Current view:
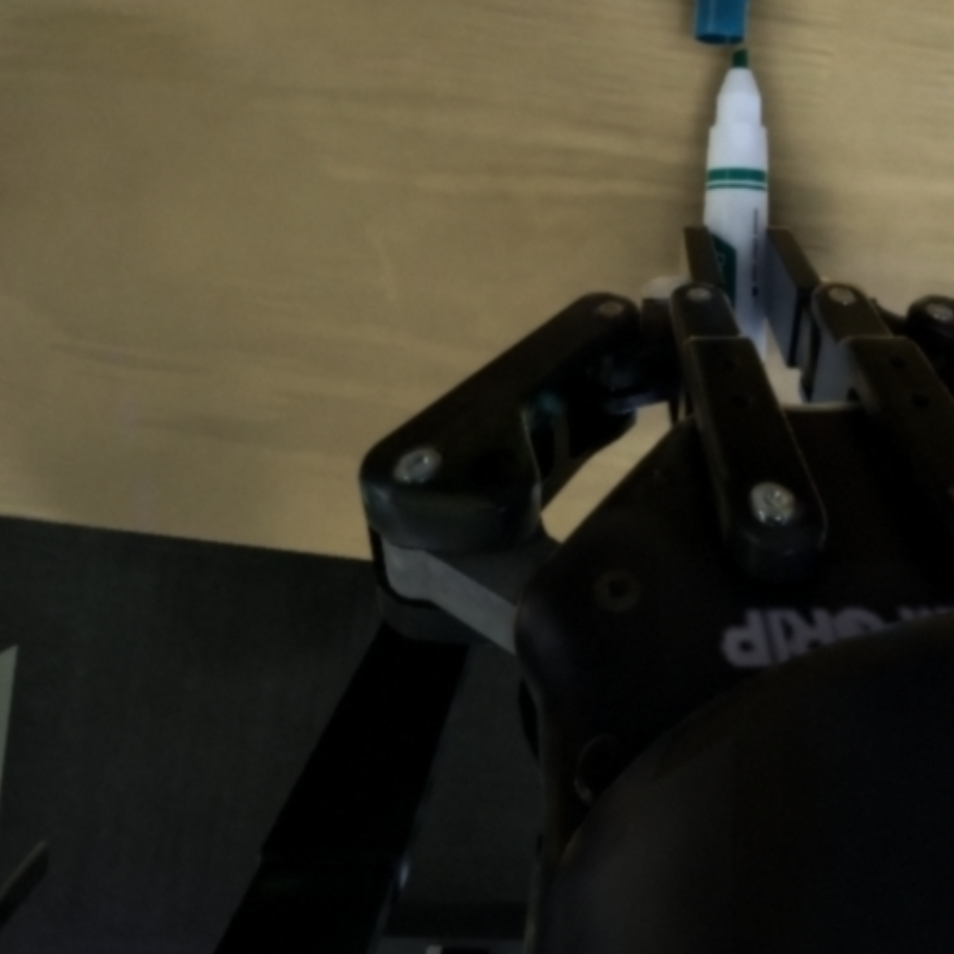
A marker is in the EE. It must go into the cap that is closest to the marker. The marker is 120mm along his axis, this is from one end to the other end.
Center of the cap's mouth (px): (719, 39)
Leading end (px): (741, 47)
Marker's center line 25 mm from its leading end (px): (739, 131)
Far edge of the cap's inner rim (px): (719, 44)
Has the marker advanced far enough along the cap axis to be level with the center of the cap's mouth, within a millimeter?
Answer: Yes
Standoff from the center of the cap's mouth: 0.9 mm
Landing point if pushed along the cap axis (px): (741, 44)
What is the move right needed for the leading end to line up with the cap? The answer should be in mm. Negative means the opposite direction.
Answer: -6.5
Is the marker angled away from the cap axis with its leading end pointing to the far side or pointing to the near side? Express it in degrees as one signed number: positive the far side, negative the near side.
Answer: 7.5
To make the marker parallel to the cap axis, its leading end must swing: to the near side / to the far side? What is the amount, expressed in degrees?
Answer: 7.5 degrees to the near side
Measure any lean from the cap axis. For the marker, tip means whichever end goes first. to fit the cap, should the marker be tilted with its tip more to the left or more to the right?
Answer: right
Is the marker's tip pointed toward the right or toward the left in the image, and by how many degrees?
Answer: Toward the left, 1.7°
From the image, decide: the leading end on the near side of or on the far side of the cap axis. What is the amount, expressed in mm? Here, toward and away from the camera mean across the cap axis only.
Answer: Hard to tell from this view: somewhere between 4.0 mm to the near side and 6.0 mm to the far side. I'd look again from closer, or from another side.
